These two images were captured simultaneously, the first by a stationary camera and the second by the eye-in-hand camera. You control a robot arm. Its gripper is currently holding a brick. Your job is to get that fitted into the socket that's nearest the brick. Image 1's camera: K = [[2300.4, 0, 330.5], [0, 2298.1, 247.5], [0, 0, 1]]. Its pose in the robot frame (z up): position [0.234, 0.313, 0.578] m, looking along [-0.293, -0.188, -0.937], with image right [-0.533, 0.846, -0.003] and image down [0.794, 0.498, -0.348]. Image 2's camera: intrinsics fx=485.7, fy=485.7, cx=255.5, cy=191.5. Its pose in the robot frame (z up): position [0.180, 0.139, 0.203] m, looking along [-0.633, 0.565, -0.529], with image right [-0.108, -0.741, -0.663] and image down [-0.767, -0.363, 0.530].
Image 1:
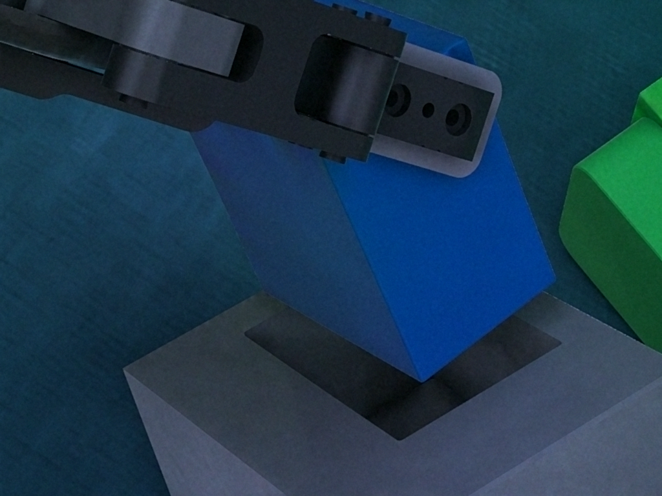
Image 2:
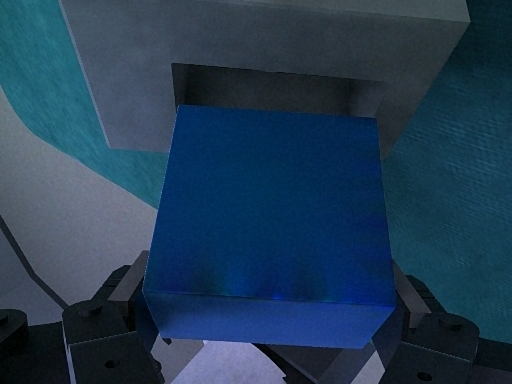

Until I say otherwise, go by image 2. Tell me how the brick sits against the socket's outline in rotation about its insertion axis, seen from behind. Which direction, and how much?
Counterclockwise, 2.3 degrees

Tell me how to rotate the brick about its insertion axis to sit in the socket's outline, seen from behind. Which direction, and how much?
Clockwise, 2.3 degrees

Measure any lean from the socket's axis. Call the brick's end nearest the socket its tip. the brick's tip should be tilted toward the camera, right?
yes

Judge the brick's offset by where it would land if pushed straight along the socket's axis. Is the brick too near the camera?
No

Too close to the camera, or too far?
Too far.

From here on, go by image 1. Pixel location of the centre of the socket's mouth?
(395, 338)

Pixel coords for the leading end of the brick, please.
(404, 286)

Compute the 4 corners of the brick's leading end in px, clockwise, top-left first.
(262, 292), (389, 200), (558, 280), (422, 384)

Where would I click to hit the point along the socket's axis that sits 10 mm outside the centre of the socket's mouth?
(384, 300)

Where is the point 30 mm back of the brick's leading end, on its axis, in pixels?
(358, 178)

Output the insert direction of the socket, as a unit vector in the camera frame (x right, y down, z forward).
[0.27, 0.84, 0.47]

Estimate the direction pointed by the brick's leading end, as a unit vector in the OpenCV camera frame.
[0.35, 0.78, 0.52]

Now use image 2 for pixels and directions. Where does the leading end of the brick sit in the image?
(273, 147)

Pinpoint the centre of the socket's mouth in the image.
(274, 114)

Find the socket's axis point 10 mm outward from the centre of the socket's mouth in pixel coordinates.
(273, 138)

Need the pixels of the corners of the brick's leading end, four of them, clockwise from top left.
(178, 103), (378, 116), (352, 184), (186, 174)

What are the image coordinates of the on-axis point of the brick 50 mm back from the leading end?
(269, 281)

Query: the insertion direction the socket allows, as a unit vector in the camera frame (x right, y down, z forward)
[0.04, -0.89, 0.46]

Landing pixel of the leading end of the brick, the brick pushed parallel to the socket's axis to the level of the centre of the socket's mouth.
(274, 124)

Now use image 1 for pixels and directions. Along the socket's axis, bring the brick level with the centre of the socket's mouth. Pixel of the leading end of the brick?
(416, 324)
